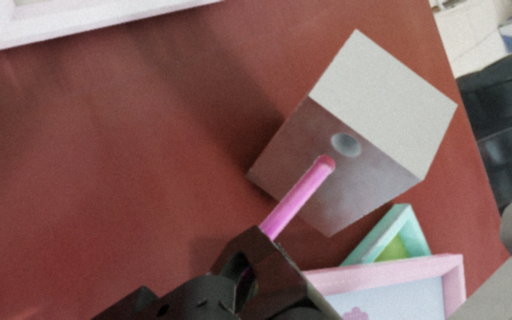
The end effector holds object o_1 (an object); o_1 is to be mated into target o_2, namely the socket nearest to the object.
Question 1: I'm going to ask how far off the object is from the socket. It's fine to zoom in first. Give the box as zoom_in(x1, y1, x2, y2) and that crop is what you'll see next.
zoom_in(270, 80, 390, 200)
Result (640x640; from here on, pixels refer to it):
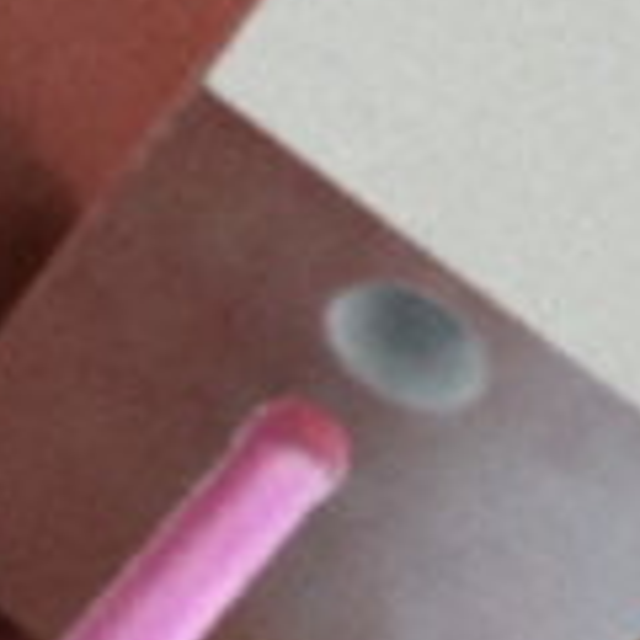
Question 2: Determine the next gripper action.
Tilt the object's tail end 8.3° right and 11.9° closer to the camera, pivoting on its leading end. Shift the object 2.7 mm right and 3.5 mm farther from the camera. Then push it straight in.
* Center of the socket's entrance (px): (404, 347)
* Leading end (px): (314, 426)
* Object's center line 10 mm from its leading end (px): (232, 522)
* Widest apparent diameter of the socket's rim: 170 px
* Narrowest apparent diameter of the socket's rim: 104 px
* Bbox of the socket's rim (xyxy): [327, 284, 482, 407]
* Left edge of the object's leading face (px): (273, 393)
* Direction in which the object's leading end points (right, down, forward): [0.65, -0.70, 0.31]
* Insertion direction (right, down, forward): [0.50, -0.69, 0.52]
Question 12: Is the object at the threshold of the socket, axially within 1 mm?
No
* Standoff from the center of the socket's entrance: 13.4 mm
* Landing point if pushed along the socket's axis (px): (388, 305)
